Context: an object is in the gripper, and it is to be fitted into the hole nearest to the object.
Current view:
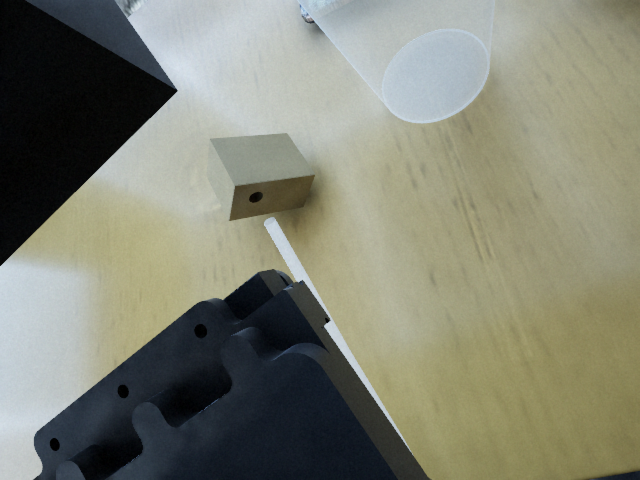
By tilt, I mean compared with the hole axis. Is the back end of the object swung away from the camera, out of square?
Yes

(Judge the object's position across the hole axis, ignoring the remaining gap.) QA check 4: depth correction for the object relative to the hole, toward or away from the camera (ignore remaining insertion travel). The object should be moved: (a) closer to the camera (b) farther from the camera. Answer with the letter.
a

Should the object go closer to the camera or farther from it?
Closer

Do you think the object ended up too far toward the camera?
No
